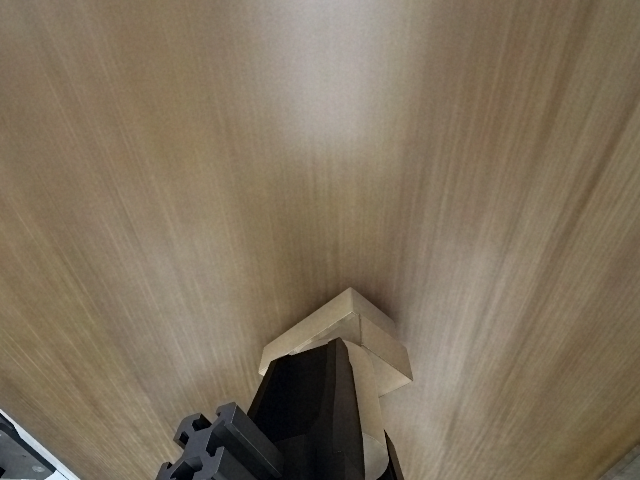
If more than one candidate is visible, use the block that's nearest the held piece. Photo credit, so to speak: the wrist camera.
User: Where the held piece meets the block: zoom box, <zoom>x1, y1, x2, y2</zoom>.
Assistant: <zoom>190, 160, 510, 480</zoom>
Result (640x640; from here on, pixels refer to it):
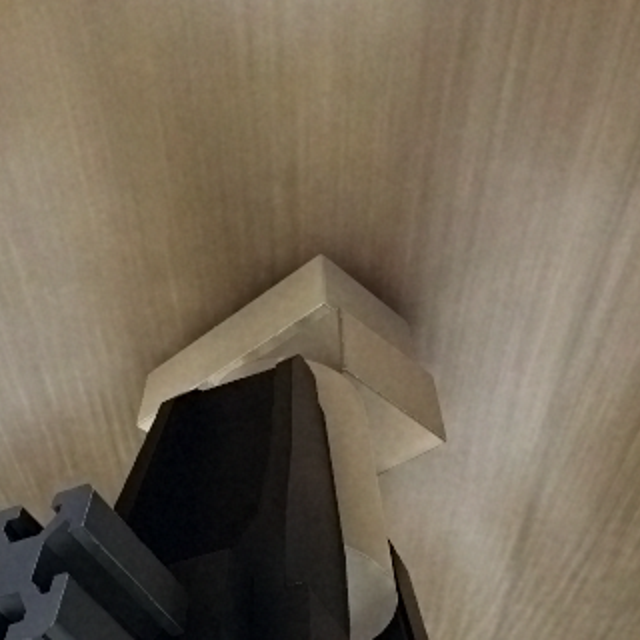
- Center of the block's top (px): (283, 468)
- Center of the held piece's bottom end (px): (286, 415)
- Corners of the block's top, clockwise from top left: (135, 492), (344, 368), (450, 442), (237, 544)
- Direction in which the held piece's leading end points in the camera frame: [0.02, -0.45, 0.89]
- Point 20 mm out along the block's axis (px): (282, 578)
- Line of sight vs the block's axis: 60°
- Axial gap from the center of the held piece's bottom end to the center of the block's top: 2.7 mm
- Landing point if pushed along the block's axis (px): (286, 402)

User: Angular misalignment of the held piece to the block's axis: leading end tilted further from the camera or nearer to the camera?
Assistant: Further

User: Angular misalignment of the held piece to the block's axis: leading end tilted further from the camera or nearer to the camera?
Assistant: Further

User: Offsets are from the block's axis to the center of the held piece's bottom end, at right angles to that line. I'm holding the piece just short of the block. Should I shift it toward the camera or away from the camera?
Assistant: I should shift it away from the camera.
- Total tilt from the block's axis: 7°
